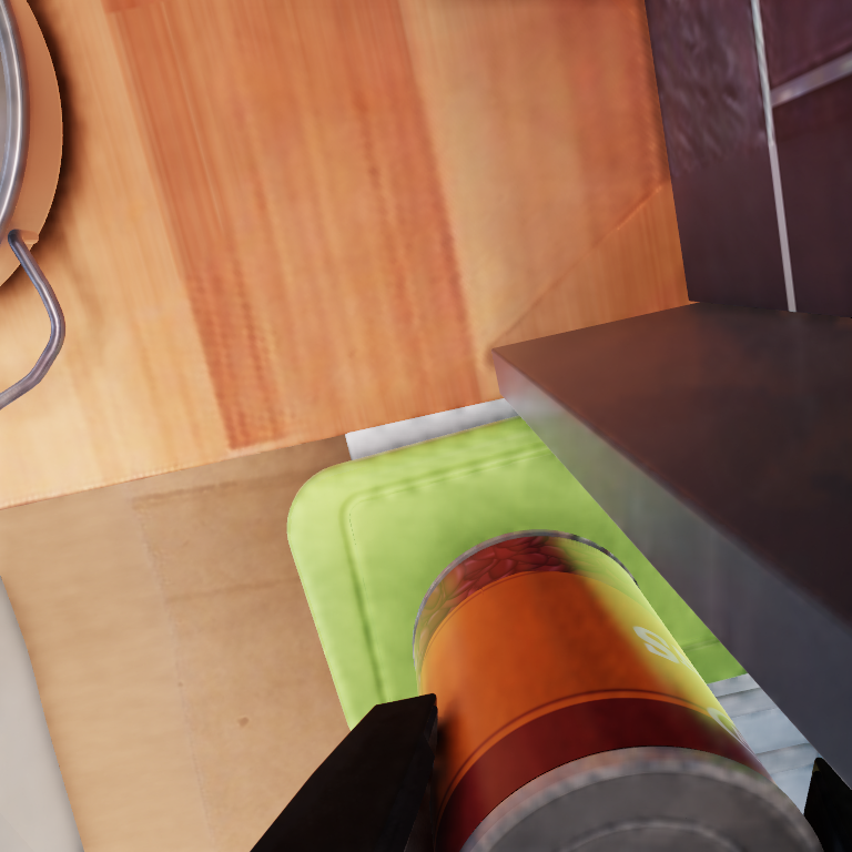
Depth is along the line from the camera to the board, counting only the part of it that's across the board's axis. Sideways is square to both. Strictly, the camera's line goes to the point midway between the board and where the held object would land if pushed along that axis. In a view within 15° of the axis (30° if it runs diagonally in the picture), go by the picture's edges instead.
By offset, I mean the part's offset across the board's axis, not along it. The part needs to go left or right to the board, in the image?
Right

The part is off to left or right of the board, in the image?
Left

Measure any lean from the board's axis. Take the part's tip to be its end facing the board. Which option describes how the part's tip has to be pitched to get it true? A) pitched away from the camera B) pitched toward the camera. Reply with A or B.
A

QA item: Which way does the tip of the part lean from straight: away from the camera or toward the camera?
The tip leans 4° toward the camera.

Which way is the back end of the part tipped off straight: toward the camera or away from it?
The back end is tipped away from the camera.
